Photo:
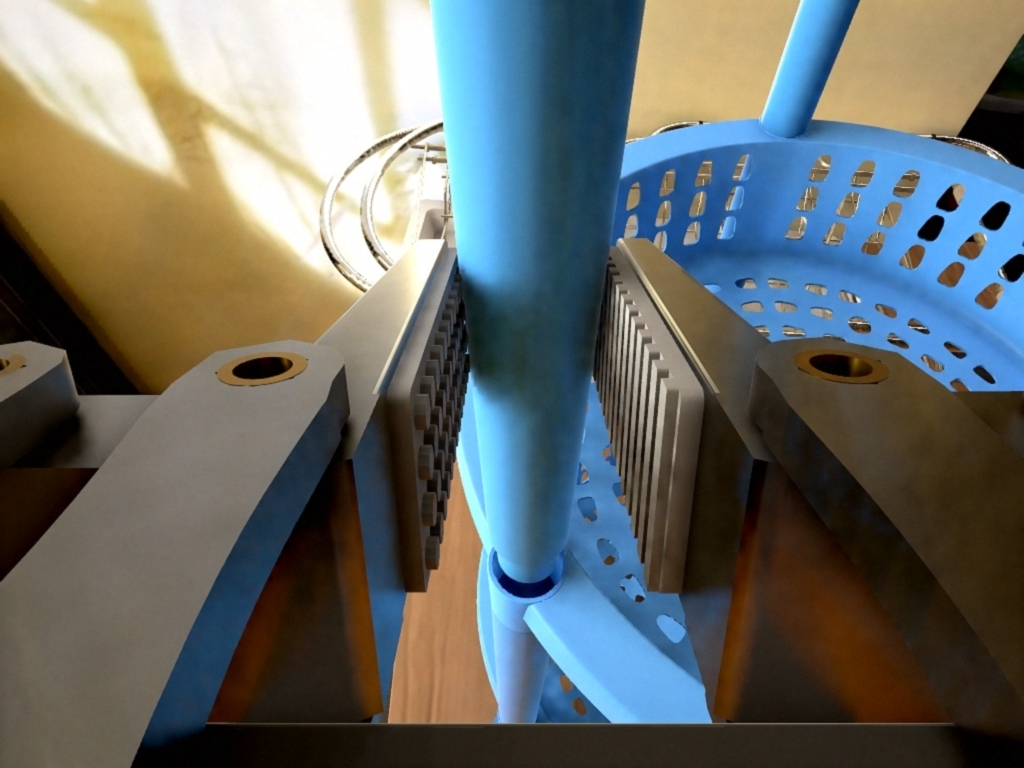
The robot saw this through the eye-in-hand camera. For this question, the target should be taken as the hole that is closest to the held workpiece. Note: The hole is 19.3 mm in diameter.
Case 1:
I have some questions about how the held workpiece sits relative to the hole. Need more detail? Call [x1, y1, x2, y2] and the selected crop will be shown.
[450, 460, 620, 630]
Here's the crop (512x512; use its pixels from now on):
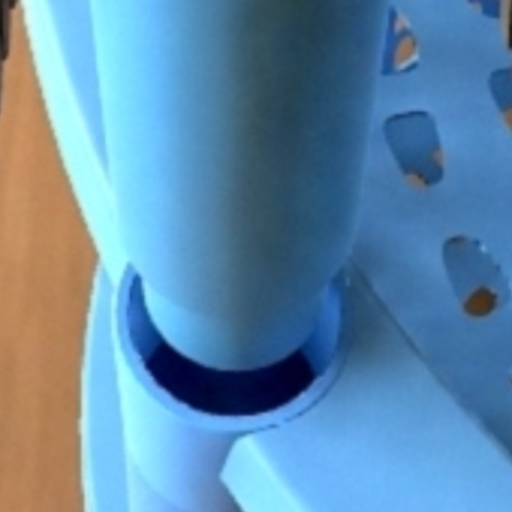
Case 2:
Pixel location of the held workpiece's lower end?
(235, 282)
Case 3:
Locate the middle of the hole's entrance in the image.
(234, 311)
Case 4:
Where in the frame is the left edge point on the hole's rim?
(130, 303)
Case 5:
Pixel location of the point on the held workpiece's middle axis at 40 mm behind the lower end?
(238, 87)
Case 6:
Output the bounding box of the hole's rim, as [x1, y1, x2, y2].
[130, 213, 338, 415]
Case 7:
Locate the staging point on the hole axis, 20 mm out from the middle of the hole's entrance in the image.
(240, 226)
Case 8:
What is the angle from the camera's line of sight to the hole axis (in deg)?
20.7°
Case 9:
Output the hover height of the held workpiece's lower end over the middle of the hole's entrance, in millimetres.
1 mm
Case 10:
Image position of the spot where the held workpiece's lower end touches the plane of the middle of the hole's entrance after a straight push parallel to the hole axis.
(235, 288)
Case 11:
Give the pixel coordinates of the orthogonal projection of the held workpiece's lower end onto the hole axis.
(234, 306)
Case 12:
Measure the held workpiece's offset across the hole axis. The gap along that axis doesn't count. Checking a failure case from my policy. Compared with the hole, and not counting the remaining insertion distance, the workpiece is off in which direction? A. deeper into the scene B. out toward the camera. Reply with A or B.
A
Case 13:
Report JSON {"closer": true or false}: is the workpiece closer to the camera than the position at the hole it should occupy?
{"closer": false}
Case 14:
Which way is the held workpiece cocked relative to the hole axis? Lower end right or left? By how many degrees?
right, 1.0°
